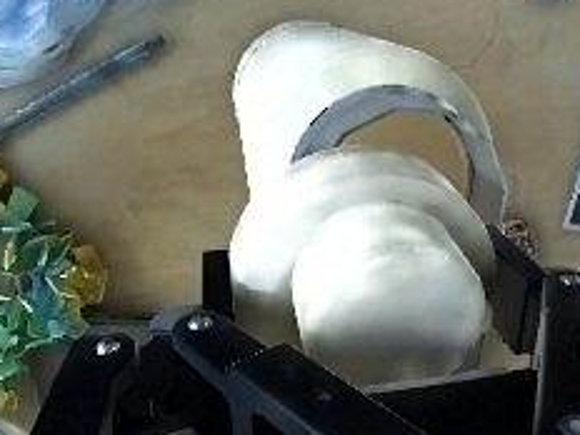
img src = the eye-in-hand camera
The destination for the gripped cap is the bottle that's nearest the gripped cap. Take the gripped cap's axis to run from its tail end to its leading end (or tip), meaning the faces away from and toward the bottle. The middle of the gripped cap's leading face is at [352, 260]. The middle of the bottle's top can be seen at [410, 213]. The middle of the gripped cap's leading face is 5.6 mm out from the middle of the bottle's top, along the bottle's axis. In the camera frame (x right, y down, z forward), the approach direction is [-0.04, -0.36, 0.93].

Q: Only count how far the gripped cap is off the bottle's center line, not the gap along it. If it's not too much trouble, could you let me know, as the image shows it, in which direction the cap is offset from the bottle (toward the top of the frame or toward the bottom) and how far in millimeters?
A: Toward the bottom of the frame, 12 mm
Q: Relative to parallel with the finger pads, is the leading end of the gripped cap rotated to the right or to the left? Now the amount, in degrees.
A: 1° right
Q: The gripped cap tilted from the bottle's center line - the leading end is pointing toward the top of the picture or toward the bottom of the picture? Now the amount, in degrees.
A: 5° up
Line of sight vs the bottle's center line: 27°
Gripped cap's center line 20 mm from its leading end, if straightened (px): [367, 292]
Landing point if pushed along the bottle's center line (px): [348, 252]
